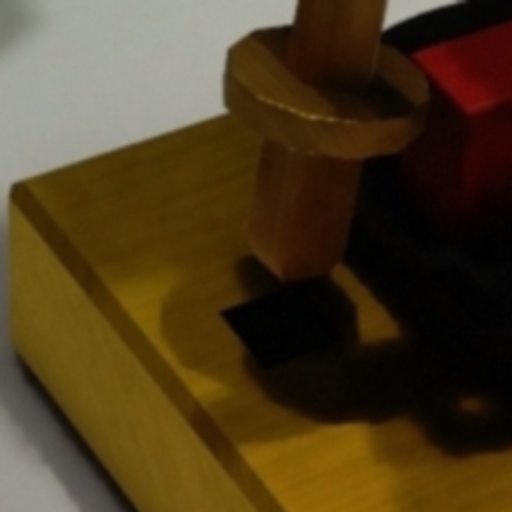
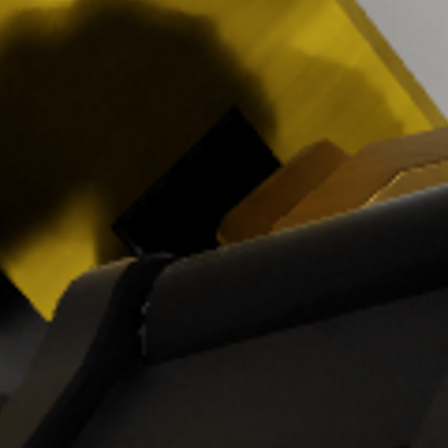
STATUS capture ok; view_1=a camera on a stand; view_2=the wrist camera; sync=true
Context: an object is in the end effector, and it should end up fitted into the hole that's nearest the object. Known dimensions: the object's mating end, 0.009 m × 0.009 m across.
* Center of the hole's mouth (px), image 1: x=281, y=325
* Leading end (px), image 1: x=291, y=264
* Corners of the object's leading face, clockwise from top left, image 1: x=247, y=253, x=301, y=243, x=335, y=276, x=281, y=286
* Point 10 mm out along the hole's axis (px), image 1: x=285, y=266
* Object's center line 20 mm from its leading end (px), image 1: x=319, y=123
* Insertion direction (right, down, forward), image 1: [-0.07, 0.73, 0.68]
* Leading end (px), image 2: x=293, y=222
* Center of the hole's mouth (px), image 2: x=227, y=230
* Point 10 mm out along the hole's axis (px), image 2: x=294, y=243
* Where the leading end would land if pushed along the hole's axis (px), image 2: x=214, y=208
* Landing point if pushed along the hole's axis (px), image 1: x=286, y=334
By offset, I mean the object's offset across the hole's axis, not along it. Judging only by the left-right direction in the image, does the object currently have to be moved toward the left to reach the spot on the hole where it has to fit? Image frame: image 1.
Yes
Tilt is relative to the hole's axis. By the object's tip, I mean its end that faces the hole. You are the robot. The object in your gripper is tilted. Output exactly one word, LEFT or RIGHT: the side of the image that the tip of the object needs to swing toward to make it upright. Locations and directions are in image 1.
RIGHT
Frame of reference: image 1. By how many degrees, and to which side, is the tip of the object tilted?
6° to the left
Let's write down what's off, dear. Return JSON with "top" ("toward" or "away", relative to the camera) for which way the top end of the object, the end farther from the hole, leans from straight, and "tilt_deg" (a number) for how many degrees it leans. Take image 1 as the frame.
{"top": "away", "tilt_deg": 11}
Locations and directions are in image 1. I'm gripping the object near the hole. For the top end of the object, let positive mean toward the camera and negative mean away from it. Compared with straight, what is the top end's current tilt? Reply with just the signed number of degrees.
-11
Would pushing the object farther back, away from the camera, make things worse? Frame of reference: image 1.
No
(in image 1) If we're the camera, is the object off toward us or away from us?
toward us
